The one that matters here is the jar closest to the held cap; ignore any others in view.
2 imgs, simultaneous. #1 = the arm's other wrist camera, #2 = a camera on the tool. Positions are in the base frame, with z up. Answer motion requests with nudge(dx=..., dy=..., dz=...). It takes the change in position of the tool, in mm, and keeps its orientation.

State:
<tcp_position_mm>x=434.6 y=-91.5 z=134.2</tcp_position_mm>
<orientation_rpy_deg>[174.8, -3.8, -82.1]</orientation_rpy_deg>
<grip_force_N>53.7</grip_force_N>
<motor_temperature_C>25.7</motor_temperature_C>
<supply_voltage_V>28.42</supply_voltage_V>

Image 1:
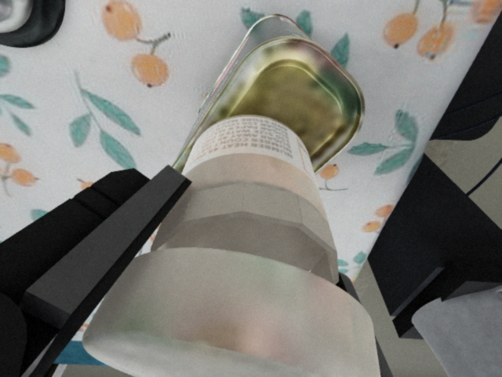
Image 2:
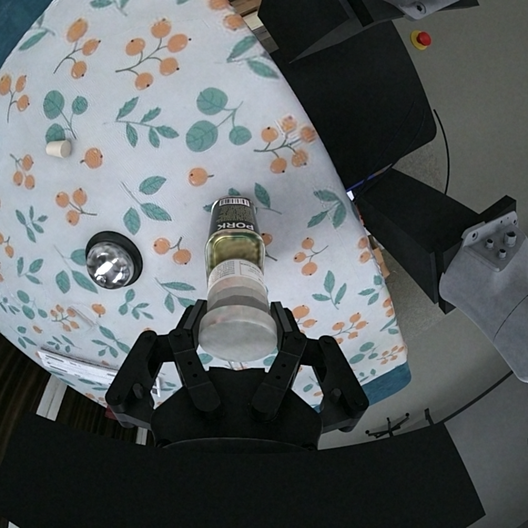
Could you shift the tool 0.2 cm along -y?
nudge(dx=0.0, dy=-2.0, dz=0.0)
